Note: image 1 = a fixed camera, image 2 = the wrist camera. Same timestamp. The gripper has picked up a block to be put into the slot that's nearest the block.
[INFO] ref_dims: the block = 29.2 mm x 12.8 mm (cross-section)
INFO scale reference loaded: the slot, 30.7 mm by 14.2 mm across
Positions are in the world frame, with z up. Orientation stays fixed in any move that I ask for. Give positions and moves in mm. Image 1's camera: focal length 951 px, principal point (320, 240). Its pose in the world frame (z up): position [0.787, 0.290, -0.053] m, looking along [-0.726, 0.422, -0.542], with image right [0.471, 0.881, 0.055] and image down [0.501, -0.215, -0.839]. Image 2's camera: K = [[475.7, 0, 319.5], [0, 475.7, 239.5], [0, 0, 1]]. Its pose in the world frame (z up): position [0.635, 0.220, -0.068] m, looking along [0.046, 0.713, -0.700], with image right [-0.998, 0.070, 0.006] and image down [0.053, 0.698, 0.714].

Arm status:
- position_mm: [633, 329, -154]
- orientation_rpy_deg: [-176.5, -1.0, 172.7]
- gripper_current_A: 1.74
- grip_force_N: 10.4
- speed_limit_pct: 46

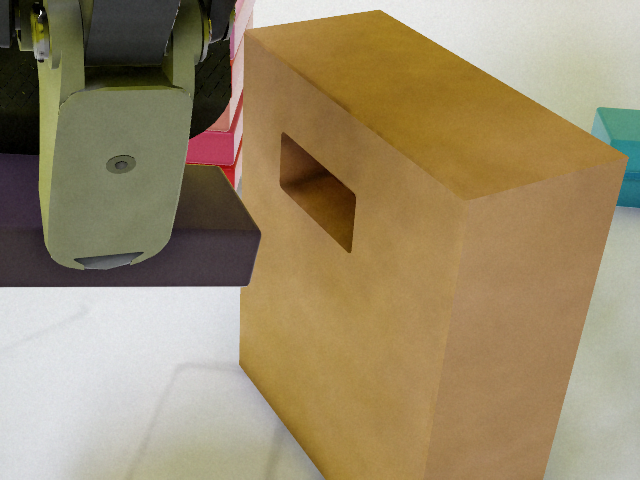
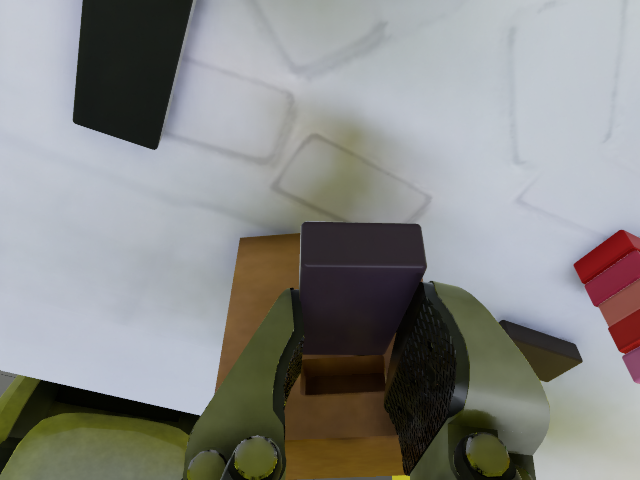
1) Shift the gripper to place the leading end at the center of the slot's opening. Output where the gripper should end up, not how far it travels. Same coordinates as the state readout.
[633, 347, -150]

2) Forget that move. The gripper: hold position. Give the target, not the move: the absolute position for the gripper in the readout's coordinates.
[633, 329, -154]

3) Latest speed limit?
46%
